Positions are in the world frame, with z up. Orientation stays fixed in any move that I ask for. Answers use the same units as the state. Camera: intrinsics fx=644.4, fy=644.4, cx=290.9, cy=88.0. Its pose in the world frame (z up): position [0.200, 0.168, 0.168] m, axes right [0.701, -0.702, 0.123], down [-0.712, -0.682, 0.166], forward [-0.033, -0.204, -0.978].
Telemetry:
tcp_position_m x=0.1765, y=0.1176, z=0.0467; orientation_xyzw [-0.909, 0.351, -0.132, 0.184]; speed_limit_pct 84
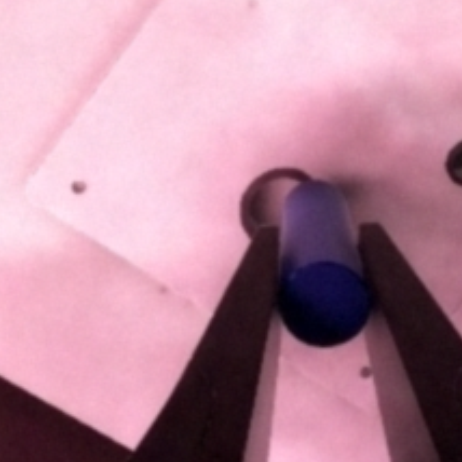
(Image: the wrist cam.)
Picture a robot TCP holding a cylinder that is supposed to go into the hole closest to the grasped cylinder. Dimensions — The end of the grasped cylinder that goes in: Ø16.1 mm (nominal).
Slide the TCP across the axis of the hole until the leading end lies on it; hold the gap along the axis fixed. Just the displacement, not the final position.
x=-0.0061, y=0.0048, z=0.0000
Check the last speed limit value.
84%
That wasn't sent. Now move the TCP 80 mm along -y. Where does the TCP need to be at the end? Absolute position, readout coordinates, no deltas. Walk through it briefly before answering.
Now at x=0.1765, y=0.1176, z=0.0467
Move by x=0.0000, y=-0.0800, z=0.0000
x: 0.1765 + 0.0000 = 0.1765
y: 0.1176 - 0.0800 = 0.0376
z: 0.0467 + 0.0000 = 0.0467
Answer: x=0.1765, y=0.0376, z=0.0467
